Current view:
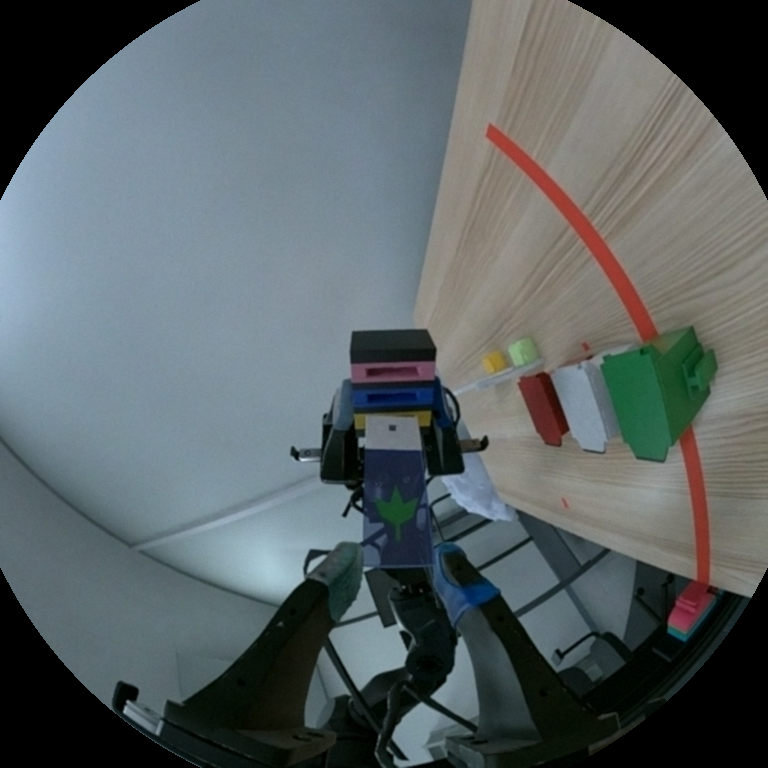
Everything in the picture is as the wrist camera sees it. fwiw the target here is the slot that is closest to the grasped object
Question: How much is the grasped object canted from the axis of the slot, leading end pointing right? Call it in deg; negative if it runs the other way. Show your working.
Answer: Leading end at [391, 418]
50 mm back along its center line: [396, 505]
If it were straight, that would be at [400, 498]
The difference has a component of 5.2 px left
At about 2.57 px/mm, that's 5.2 / 2.57 = 2.0 mm
Its tail end leans asin(2.0 / 50) = 2° that way, so its leading end points right
So: +2
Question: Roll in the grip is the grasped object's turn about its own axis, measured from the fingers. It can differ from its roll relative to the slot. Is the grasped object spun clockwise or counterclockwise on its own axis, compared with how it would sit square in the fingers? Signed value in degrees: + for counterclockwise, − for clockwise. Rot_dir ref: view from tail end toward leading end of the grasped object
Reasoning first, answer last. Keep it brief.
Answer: Across its leading end, its midline runs from [366, 417] to [417, 419]
Square in the fingers, that would run from [366, 419] to [417, 417]
So it's rolled about 6° clockwise
So: -6
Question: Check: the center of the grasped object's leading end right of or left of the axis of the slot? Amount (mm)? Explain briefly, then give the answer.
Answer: Leading end at [391, 418], slot at [393, 397]
Gap along the axis ≈ 14.5 mm
Pushed straight in, it lands at [390, 401]
Its miss has a component of 3.9 px left
Scale that way ≈ 1.83 px/mm
Offset = 3.9 / 1.83 = 2.1 mm
So: 2.1 mm left
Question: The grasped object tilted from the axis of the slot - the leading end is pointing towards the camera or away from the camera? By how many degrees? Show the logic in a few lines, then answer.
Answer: If it were straight, the grasped object would be seen about 39° from end-on
It's seen about 44° from end-on
Its tail end leans 44 - 39 = 5° away from the camera, so its leading end points towards the camera
So: 5° towards
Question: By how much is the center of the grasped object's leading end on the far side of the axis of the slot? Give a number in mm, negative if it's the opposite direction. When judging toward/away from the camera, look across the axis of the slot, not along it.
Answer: +2.6
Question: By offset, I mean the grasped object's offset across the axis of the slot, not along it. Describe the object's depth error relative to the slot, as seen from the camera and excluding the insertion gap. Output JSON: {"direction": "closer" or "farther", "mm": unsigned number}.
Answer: {"direction": "farther", "mm": 2.6}
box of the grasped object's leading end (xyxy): [366, 414, 417, 421]
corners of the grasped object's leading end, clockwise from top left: [366, 414], [417, 416], [416, 421], [366, 419]
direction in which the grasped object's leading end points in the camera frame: [-0.02, -0.61, 0.79]
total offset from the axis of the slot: 3.4 mm
